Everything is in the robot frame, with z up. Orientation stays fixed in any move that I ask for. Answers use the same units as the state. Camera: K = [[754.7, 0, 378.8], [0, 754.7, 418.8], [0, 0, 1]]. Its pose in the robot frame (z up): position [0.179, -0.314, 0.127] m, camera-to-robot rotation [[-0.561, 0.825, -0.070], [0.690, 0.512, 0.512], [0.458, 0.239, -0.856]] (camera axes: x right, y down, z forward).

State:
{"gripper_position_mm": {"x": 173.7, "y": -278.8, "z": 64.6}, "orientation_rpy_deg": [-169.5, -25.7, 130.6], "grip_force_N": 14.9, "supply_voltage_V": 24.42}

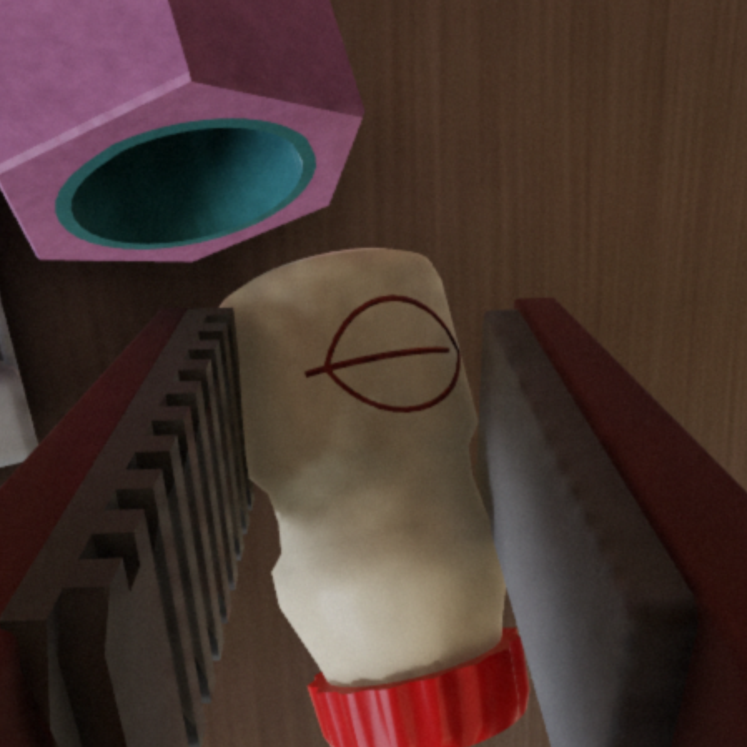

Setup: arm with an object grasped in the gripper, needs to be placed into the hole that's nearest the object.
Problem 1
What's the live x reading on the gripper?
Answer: 173.7

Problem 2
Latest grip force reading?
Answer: 14.9 N
